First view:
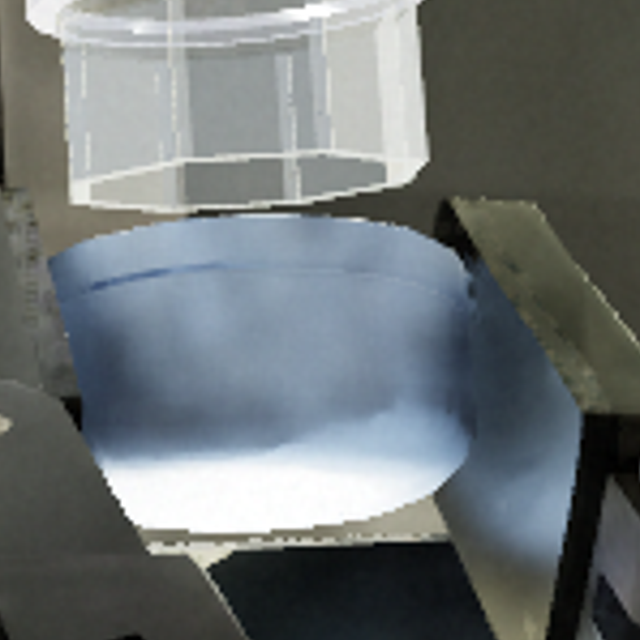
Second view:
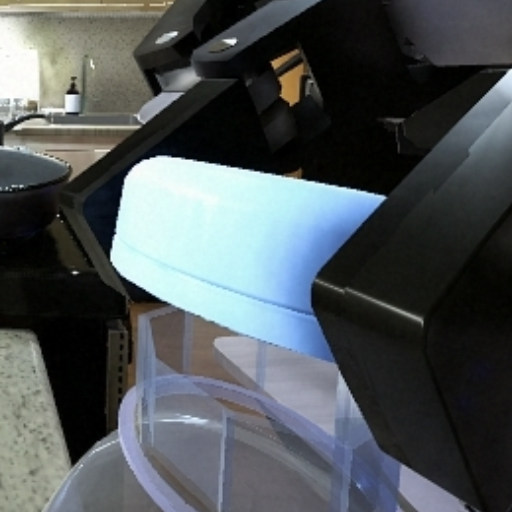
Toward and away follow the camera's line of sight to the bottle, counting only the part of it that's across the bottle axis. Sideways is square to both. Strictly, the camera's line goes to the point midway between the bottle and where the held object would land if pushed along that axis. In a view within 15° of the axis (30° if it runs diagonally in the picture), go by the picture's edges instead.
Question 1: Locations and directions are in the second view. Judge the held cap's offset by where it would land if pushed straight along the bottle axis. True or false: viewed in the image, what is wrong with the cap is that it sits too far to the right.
False
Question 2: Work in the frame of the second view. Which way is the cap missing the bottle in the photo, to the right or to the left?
It's missing it to the left.
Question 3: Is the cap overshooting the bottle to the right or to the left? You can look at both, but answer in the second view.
left
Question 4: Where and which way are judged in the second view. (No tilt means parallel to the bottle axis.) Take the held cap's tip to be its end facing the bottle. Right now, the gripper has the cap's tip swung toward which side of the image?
Left
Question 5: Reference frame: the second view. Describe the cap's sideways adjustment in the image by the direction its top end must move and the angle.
Left, 5°
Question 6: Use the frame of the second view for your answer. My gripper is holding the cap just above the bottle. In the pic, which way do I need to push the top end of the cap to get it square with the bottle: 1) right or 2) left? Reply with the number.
2
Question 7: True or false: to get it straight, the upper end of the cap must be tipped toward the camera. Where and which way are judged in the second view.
True
